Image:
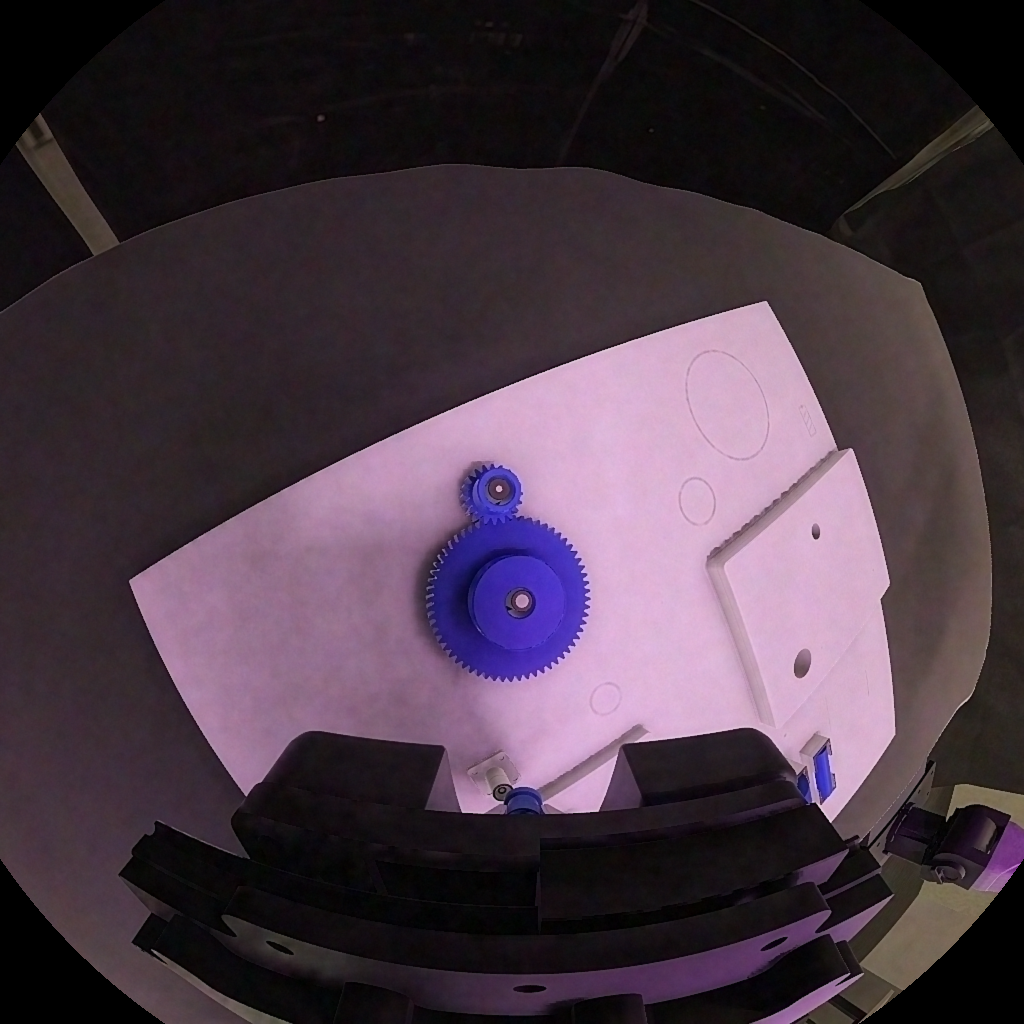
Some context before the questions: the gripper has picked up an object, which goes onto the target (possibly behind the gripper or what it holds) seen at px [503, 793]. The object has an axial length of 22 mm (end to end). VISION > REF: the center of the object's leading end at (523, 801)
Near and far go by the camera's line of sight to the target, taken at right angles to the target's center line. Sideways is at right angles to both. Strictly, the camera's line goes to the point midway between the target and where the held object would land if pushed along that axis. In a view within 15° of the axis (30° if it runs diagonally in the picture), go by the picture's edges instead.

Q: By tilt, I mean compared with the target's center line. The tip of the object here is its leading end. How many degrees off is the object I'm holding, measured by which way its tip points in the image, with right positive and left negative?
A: 15°
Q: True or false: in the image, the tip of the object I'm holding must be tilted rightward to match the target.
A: False
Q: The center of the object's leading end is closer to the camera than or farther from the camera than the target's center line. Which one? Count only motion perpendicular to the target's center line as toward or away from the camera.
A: farther
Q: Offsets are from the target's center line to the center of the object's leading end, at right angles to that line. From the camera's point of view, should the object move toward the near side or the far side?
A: Toward the near side.
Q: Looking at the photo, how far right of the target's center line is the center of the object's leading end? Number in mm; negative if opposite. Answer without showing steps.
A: +5
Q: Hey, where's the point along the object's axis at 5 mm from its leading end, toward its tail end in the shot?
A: (523, 808)
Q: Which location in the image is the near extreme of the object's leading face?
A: (516, 786)
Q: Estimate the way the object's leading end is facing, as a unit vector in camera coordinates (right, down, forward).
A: [0.02, 0.09, 1.00]
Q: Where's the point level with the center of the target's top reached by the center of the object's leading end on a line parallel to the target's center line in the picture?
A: (520, 797)
